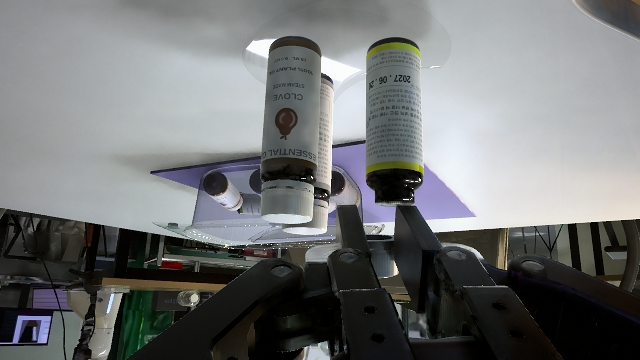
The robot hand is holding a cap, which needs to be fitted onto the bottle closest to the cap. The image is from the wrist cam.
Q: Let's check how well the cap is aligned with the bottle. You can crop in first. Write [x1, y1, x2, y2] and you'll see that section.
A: [290, 160, 420, 290]
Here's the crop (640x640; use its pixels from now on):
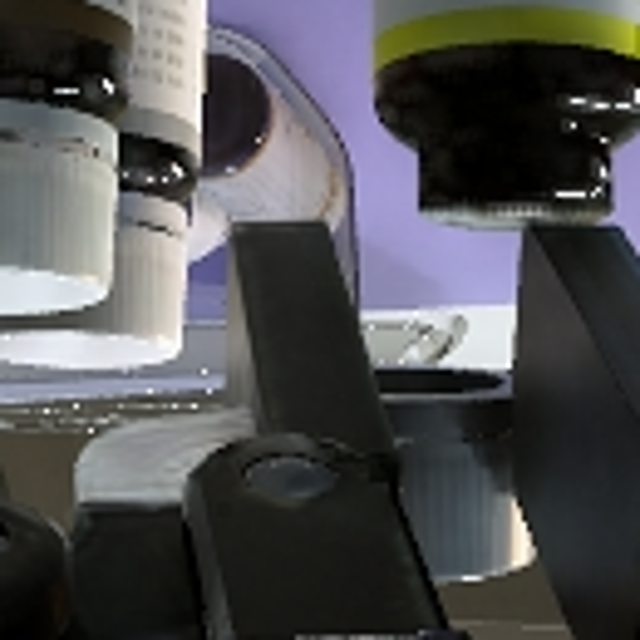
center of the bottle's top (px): [514, 211]
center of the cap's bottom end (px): [401, 380]
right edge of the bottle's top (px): [614, 211]
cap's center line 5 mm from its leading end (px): [400, 443]
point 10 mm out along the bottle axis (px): [515, 331]
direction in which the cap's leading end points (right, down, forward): [0.00, -1.00, -0.01]
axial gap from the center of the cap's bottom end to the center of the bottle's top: 1.5 cm
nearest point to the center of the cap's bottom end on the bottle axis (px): [516, 392]
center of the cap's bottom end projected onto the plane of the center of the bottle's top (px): [401, 195]
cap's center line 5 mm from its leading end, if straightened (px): [400, 443]
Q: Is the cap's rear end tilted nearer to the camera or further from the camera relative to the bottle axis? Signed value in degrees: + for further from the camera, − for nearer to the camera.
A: 16
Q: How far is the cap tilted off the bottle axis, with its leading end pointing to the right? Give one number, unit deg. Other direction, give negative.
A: 0
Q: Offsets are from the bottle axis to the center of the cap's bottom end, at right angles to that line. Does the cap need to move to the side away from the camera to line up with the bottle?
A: Yes
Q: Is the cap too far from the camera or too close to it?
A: Too close to the camera, by 6 mm.
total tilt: 16°
